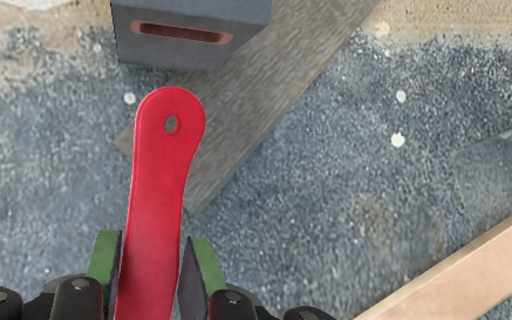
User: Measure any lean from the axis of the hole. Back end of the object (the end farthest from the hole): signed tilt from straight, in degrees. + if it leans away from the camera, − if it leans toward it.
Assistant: 6.3°
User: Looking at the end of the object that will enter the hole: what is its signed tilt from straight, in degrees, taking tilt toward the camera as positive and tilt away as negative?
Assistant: 6.3°
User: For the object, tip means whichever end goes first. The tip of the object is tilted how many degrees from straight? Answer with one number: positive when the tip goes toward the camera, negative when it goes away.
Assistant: +6.3°
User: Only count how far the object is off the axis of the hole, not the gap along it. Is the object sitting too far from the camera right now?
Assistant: No
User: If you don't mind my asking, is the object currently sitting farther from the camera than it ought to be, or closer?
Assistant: closer
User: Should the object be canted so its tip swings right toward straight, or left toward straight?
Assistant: Left
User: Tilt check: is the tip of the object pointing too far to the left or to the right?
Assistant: right
